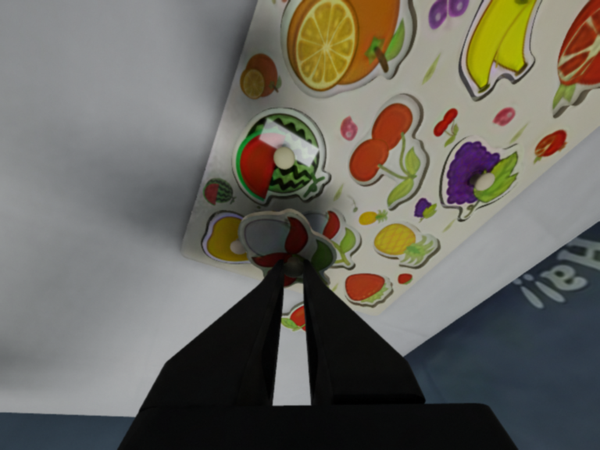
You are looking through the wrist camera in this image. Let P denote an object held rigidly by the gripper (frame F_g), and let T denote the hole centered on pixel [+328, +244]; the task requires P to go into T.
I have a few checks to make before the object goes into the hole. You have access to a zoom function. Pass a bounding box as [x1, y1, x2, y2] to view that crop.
[160, 60, 460, 360]
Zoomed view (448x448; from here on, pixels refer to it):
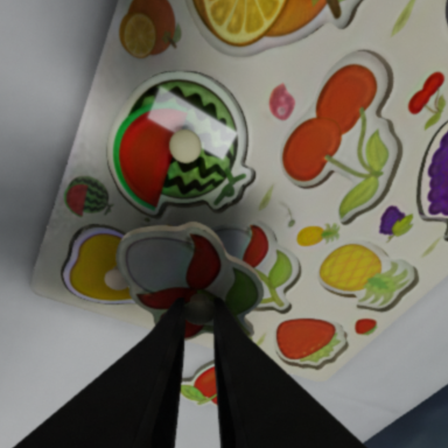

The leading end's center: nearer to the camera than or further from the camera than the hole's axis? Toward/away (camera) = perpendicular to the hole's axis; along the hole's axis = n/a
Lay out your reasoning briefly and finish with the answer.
Leading end at [196, 288], hole at [250, 275]
Gap along the axis ≈ 30.0 mm
Pushed straight in, it lands at [193, 253]
Its miss has a component of 35.3 px nearer to the camera
Scale that way ≈ 1.47 px/mm
Offset = 35.3 / 1.47 = 24.0 mm
So: nearer

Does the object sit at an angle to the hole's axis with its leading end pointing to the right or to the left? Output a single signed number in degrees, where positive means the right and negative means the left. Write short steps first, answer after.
Leading end at [196, 288]
10 mm back along its center line: [196, 305]
If it were straight, that would be at [198, 303]
The difference has a component of 2.5 px to the left
At about 2.42 px/mm, that's 2.5 / 2.42 = 1.0 mm
Its tail end leans asin(1.0 / 10) = 6° that way, so its leading end points to the right
So: 6

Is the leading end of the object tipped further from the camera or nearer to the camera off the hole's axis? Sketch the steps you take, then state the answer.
Leading end at [196, 288]
10 mm back along its center line: [196, 305]
If it were straight, that would be at [198, 303]
The difference has a component of 1.3 px further from the camera
At about 1.86 px/mm, that's 1.3 / 1.86 = 0.7 mm
Its tail end leans asin(0.7 / 10) = 4° that way, so its leading end points nearer to the camera
So: nearer
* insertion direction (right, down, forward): [-0.10, -0.50, 0.86]
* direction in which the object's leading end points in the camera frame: [-0.01, -0.57, 0.82]
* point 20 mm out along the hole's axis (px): [259, 297]
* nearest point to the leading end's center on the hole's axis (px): [265, 311]
